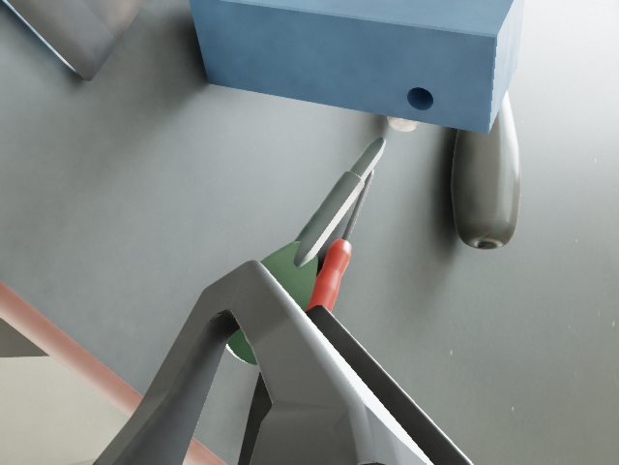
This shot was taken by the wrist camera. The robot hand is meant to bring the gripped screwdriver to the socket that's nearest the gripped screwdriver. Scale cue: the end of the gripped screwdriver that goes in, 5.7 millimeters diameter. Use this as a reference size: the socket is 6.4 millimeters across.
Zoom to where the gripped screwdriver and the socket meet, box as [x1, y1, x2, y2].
[320, 30, 540, 250]
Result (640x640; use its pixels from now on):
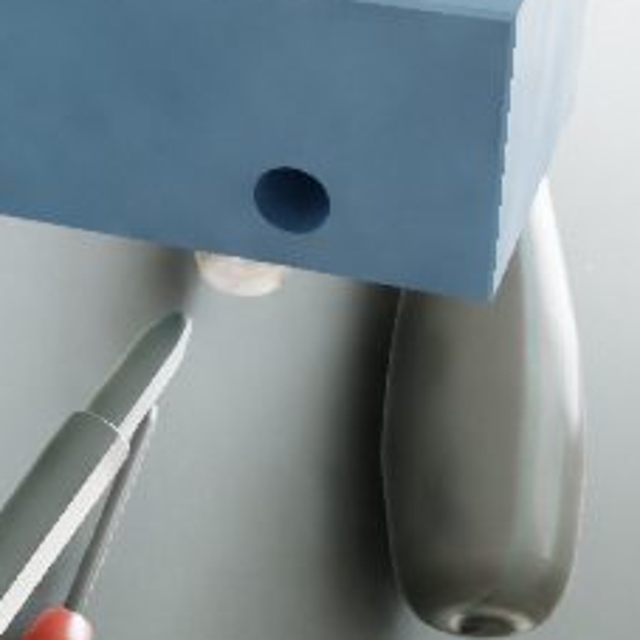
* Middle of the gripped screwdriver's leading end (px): (182, 317)
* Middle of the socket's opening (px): (291, 200)
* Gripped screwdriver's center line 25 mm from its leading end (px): (10, 552)
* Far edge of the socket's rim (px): (276, 227)
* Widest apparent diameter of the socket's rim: 80 px
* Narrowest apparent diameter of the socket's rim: 62 px
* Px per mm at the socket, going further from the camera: 9.7
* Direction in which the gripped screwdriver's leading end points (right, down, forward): [0.56, -0.77, 0.31]
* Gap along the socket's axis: 11.3 mm
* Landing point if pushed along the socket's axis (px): (228, 234)
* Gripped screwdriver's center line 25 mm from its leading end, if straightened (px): (66, 524)
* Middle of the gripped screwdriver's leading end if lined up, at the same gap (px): (246, 283)
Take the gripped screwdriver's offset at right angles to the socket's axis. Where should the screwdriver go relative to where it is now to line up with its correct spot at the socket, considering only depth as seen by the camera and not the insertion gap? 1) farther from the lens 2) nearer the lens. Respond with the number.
2
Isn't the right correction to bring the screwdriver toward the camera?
Yes
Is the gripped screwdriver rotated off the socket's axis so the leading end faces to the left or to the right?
Right
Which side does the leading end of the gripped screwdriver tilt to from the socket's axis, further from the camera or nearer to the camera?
Nearer
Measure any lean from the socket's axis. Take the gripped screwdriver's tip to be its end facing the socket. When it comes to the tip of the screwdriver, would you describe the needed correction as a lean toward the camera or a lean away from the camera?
Away
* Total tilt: 20°
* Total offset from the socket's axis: 7.1 mm
